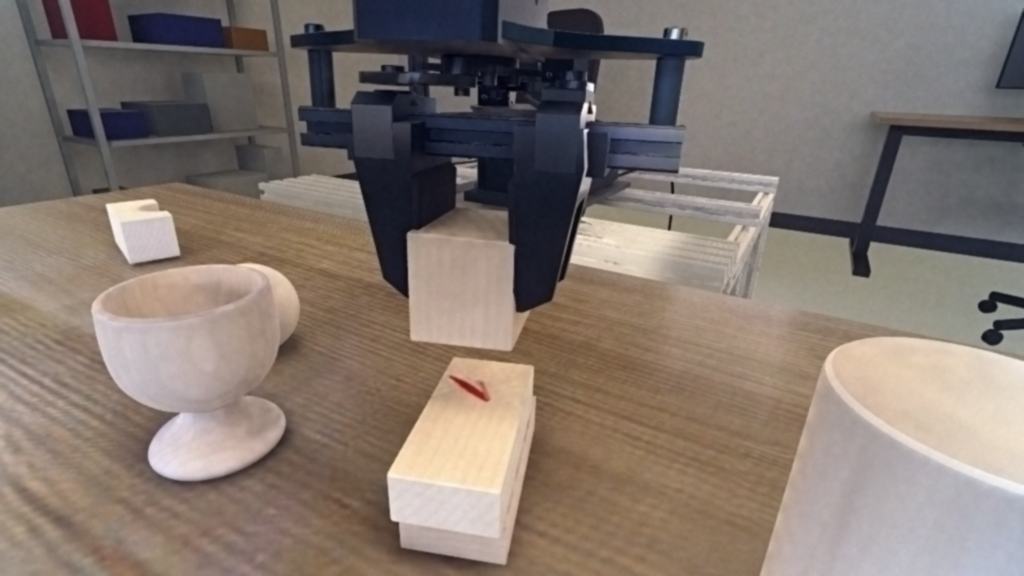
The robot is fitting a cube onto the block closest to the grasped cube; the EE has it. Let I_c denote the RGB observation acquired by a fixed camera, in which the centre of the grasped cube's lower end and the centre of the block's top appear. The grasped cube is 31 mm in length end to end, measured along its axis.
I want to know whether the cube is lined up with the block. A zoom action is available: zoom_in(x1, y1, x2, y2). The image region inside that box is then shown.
zoom_in(210, 146, 640, 576)
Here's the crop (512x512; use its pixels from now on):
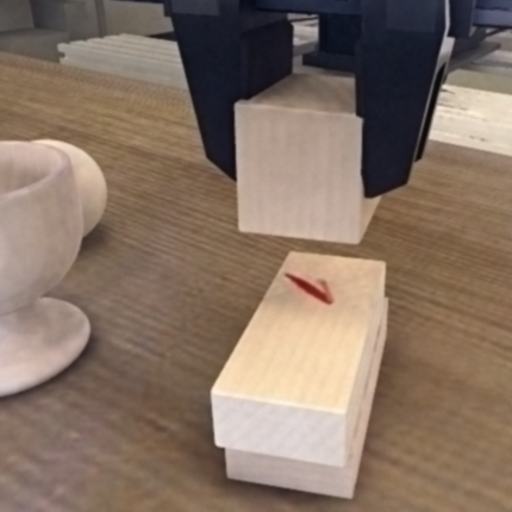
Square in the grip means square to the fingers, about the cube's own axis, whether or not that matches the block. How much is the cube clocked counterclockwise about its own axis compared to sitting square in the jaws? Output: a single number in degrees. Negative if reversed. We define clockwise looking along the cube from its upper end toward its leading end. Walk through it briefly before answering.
Across its leading end, its midline runs from (261, 205) to (372, 218)
Square in the fingers, that would run from (262, 204) to (371, 220)
So it's rolled about 3° counterclockwise
Final answer: 3
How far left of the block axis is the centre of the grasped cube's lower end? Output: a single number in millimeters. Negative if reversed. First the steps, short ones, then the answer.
Leading end at (315, 211), block at (312, 314)
Gap along the axis ≈ 23.2 mm
Pushed straight on, it lands at (315, 290)
Its miss has a component of 3.3 px right
Scale that way ≈ 3.92 px/mm
Offset = 3.3 / 3.92 = 0.8 mm
Final answer: -0.8
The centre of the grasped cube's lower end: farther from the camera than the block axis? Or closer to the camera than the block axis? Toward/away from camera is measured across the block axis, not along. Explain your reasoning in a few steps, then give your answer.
Leading end at (315, 211), block at (312, 314)
Gap along the axis ≈ 23.2 mm
Pushed straight on, it lands at (315, 290)
Its miss has a component of 24.1 px farther from the camera
Scale that way ≈ 2.27 px/mm
Offset = 24.1 / 2.27 = 10.6 mm
Final answer: Farther
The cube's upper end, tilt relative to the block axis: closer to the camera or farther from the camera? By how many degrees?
0°
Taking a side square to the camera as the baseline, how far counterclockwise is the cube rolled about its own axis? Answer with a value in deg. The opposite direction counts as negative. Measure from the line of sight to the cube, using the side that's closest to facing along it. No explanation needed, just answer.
-17
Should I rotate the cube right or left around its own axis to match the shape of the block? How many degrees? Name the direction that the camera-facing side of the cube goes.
3° right
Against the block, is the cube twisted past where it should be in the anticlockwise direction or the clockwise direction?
clockwise
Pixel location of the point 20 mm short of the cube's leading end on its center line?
(315, 136)
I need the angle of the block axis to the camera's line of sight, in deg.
54
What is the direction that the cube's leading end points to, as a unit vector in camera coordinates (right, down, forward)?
[-0.02, 0.93, 0.38]
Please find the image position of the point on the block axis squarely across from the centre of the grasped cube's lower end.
(312, 232)
